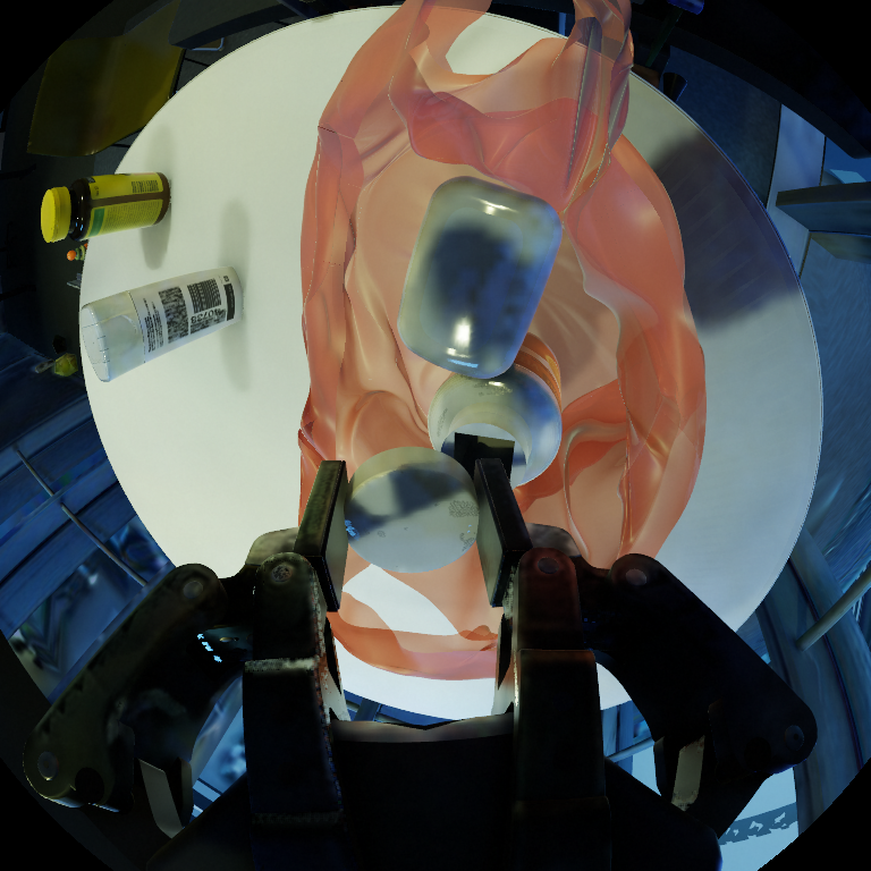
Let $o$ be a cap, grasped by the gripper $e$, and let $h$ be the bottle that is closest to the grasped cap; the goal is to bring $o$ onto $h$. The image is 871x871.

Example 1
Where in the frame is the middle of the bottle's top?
(482, 462)
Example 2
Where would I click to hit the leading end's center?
(410, 503)
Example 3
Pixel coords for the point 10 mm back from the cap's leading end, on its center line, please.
(411, 525)
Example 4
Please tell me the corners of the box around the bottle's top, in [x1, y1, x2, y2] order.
[440, 423, 526, 497]
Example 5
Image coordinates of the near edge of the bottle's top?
(499, 427)
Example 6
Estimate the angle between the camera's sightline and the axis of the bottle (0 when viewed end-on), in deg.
35°
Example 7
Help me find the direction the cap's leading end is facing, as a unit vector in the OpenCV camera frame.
[-0.08, -0.47, 0.88]
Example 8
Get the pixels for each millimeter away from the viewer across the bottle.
2.3
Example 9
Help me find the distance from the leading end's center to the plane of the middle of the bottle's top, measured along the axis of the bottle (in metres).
0.0285 m
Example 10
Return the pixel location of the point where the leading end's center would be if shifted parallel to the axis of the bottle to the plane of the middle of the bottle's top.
(437, 454)
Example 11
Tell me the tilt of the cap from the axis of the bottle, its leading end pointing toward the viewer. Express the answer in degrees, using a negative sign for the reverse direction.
-9
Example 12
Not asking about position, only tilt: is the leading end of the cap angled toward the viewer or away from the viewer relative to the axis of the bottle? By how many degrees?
Away, 9°
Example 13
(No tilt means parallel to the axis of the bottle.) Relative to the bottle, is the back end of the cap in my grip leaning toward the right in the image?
Yes
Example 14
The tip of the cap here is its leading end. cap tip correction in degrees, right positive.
19
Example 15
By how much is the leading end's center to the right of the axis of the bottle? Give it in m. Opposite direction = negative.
-0.0158
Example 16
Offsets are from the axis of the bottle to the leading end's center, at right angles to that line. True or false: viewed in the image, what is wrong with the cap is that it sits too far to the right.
False
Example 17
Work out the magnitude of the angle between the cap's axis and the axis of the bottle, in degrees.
21°
